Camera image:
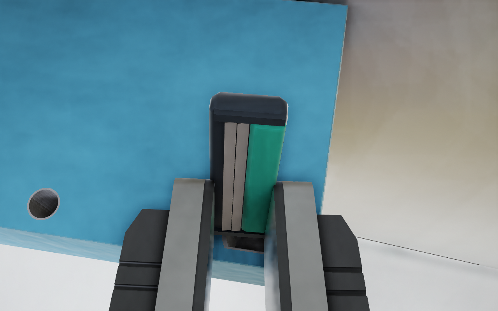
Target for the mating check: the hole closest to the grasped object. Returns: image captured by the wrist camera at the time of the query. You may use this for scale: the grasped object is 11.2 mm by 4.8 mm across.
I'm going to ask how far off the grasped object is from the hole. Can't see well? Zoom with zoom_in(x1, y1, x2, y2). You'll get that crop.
zoom_in(110, 90, 320, 300)
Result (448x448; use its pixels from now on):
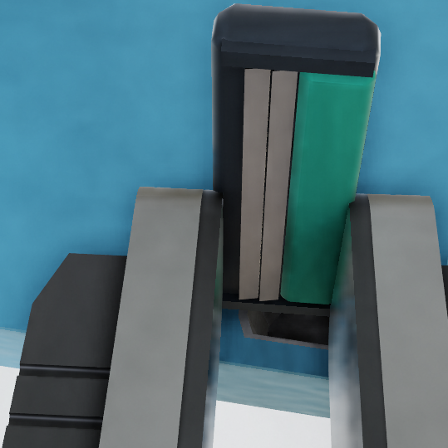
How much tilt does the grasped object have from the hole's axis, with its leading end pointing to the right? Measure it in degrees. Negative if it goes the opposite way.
-11
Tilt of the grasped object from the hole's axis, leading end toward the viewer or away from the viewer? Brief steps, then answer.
Leading end at (276, 290)
30 mm back along its center line: (291, 103)
If it were straight, that would be at (230, 175)
The difference has a component of 53.3 px away from the viewer
At about 12.93 px/mm, that's 53.3 / 12.93 = 4.1 mm
Its rear end leans asin(4.1 / 30) = 8° that way, so its leading end points toward the viewer
So: toward
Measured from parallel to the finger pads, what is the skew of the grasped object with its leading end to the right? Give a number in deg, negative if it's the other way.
0
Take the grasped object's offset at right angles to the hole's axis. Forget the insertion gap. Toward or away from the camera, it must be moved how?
Toward the camera
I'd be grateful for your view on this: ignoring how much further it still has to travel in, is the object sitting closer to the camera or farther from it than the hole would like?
farther
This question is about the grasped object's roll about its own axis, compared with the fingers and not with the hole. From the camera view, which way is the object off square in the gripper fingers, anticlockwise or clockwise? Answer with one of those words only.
clockwise
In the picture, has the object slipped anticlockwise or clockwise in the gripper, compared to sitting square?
clockwise
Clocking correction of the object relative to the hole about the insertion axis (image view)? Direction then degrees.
CW 7 deg
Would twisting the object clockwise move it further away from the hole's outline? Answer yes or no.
No
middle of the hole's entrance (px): (315, 309)
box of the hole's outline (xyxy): [247, 271, 384, 351]
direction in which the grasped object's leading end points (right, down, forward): [-0.05, 0.55, 0.83]
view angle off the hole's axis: 15 degrees
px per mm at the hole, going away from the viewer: 10.2
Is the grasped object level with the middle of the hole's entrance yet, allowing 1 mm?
no
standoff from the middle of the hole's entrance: 5.0 mm
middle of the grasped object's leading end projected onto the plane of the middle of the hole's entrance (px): (281, 304)
